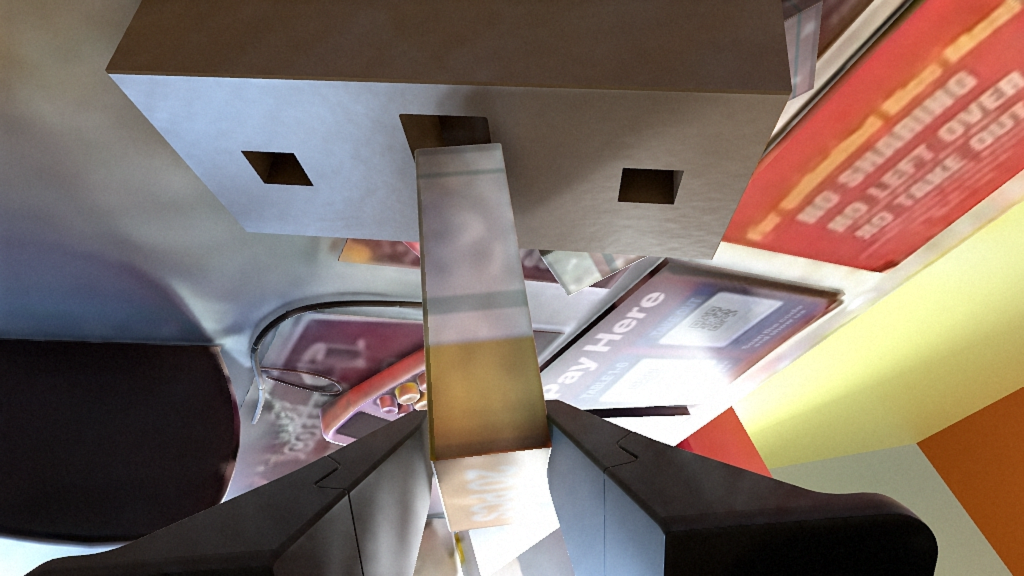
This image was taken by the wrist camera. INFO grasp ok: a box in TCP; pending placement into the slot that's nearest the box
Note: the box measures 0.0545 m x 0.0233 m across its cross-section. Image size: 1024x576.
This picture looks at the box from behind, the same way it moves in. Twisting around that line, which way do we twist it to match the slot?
Counterclockwise.
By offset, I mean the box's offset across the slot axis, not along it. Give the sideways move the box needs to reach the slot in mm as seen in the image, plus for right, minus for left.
-3.5 mm
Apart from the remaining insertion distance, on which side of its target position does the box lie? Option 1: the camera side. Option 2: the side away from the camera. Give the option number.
2
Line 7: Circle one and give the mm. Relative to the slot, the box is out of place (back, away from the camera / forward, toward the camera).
Back, away from the camera, 2.2 mm
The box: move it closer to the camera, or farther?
Closer
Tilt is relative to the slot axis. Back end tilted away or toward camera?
toward
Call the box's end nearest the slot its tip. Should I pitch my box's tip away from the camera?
No.
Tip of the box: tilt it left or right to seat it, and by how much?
Right by 11°
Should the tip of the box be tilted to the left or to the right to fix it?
The tip should be tilted to the right.
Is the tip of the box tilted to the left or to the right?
The tip is tilted to the left.
